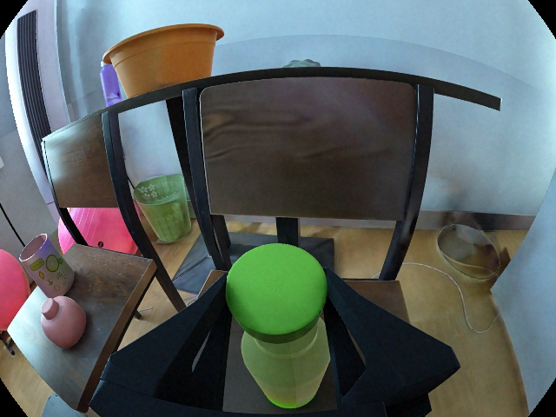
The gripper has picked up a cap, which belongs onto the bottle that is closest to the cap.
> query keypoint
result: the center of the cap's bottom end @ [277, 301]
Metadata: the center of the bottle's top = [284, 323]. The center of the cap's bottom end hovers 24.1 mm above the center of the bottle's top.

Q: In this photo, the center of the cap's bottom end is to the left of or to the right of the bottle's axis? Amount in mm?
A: 2.4 mm left
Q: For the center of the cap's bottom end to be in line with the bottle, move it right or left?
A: right
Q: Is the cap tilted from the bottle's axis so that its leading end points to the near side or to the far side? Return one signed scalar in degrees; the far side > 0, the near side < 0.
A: 12
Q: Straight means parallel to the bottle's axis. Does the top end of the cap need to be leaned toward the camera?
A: No
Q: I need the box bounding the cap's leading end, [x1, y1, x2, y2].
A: [233, 263, 322, 343]
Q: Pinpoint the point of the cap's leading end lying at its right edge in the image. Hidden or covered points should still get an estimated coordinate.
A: [321, 295]
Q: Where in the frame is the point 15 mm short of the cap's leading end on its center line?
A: [276, 290]
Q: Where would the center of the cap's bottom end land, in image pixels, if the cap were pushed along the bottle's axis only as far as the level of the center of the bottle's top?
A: [280, 321]
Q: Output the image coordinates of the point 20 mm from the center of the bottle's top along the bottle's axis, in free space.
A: [282, 307]
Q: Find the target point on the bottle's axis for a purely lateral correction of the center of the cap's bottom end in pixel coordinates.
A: [282, 303]
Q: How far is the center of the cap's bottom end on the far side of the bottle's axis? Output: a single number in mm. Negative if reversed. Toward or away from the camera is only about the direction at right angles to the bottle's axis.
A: 2.0
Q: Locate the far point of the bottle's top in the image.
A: [281, 296]
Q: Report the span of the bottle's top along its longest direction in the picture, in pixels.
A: 67
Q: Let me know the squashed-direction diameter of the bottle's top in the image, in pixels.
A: 57
